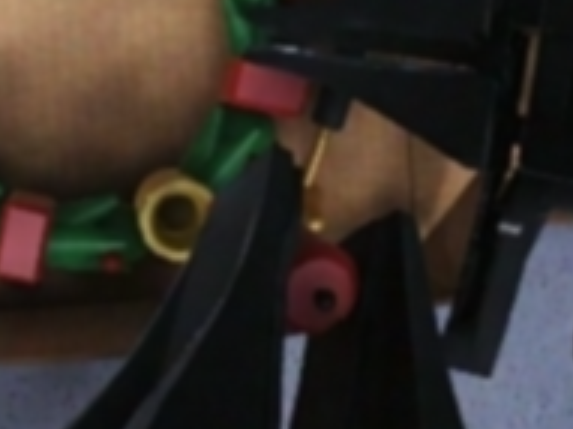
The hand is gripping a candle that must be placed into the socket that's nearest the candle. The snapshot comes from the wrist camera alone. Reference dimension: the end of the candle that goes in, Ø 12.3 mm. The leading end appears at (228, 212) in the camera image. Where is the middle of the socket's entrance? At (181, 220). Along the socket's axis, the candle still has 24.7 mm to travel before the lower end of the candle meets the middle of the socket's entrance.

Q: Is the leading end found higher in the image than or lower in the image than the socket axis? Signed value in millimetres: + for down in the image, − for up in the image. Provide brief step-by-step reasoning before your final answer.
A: Leading end at (228, 212), socket at (181, 220)
Gap along the axis ≈ 24.7 mm
Pushed straight in, it lands at (213, 196)
Its miss has a component of 23.3 px up in the image
Scale that way ≈ 3.38 px/mm
Offset = 23.3 / 3.38 = 6.9 mm
=> -6.9
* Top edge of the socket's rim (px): (181, 189)
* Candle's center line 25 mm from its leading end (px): (252, 233)
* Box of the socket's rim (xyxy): [149, 189, 213, 251]
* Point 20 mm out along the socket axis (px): (190, 235)
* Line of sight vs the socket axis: 13°
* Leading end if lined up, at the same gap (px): (193, 239)
